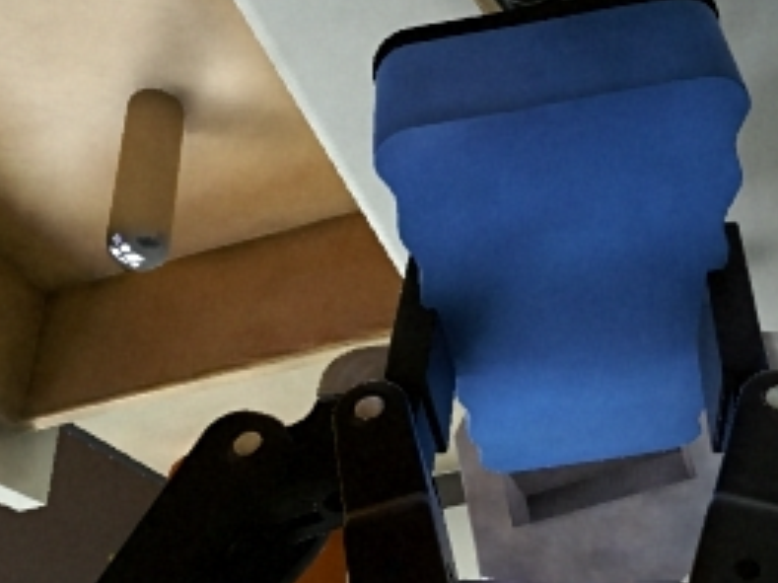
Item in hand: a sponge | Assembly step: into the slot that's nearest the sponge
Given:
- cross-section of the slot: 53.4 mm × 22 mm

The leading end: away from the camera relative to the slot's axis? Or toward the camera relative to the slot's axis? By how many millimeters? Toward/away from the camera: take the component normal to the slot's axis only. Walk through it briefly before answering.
Leading end at (586, 423), slot at (594, 467)
Gap along the axis ≈ 34.8 mm
Pushed straight in, it lands at (605, 471)
Its miss has a component of 8.4 px toward the camera
Scale that way ≈ 3.33 px/mm
Offset = 8.4 / 3.33 = 2.5 mm
=> 2.5 mm toward

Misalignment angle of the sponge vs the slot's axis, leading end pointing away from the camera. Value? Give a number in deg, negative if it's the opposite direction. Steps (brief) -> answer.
If it were straight, the sponge would be seen about 25° from end-on
It's seen about 29° from end-on
Its back end leans 29 - 25 = 4° away from the camera, so its leading end points toward the camera
=> -4

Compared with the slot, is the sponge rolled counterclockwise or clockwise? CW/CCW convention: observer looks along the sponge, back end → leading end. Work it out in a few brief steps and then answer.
Across its leading end, its midline runs from (494, 436) to (679, 409)
Matched to the slot, that would run from (495, 444) to (677, 401)
So it's rolled about 5° clockwise
=> clockwise

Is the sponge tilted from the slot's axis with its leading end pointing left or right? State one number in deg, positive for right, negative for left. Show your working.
Leading end at (586, 423)
50 mm back along its center line: (573, 299)
If it were straight, that would be at (544, 321)
The difference has a component of 35.7 px right
At about 5.17 px/mm, that's 35.7 / 5.17 = 6.9 mm
Its back end leans asin(6.9 / 50) = 8° that way, so its leading end points left
=> -8

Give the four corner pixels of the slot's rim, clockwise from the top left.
(497, 458), (673, 406), (698, 476), (512, 529)

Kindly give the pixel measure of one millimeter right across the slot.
3.5

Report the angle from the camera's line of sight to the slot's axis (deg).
22

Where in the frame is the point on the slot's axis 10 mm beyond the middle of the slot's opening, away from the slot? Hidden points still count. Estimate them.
(588, 454)

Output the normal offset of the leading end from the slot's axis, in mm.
3.6
